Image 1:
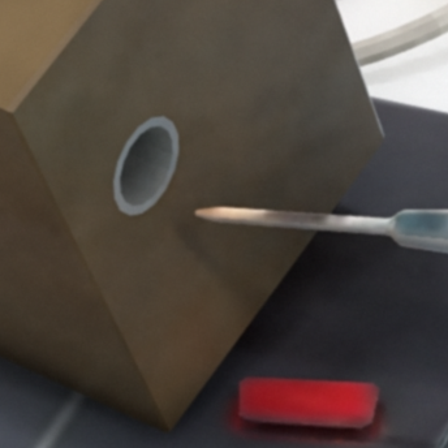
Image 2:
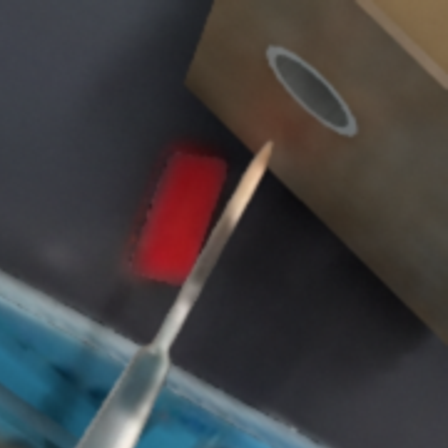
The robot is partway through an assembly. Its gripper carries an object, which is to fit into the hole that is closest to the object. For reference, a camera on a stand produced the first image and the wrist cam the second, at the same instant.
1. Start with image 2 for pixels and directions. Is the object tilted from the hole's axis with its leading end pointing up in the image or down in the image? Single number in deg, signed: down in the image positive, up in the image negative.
-19
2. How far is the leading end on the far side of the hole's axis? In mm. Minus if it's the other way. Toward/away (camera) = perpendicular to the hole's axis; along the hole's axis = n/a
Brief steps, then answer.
Image 2: leading end at [271, 141], hole at [311, 91]
Image 1: leading end at [195, 212], hole at [146, 166]
Let g be the gap along the axis, d the offset away from image 2's camera, and s the offset downward in image 2
s ≈ 0.9 mm
In image 2 it looks 5.8 mm out along the axis: 0.97 g + 0.25 d = 5.8
In image 1 it looks 2.8 mm across the axis (down is positive): 0.47 d - 0.88 s = 2.8
Solving: g = 4.0 mm, d = 7.6 mm
=> 7.6
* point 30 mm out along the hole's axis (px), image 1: [362, 256]
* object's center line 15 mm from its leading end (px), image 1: [319, 221]
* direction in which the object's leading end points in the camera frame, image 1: [-0.95, -0.08, 0.31]
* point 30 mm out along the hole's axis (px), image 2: [77, 312]
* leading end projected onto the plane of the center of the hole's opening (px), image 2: [302, 112]
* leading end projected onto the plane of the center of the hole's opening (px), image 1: [168, 201]
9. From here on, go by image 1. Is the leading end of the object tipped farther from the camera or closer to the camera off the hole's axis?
closer
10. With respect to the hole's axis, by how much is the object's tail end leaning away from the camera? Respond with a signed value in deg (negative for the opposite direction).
9
